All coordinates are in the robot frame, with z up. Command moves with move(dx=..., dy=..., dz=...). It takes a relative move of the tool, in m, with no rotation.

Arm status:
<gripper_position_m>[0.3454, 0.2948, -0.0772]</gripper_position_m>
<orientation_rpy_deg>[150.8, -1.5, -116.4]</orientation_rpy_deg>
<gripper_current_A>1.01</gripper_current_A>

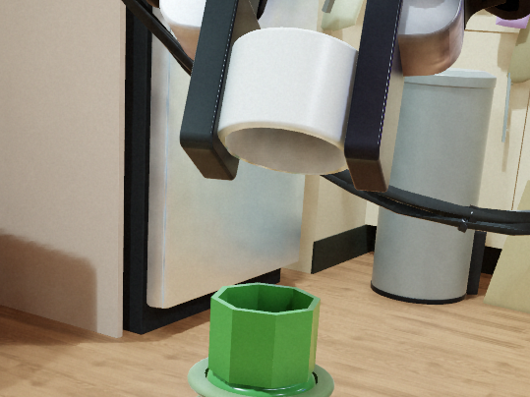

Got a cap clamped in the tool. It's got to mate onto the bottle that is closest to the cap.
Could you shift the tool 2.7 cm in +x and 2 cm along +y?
move(dx=0.0270, dy=0.0200, dz=0.0000)
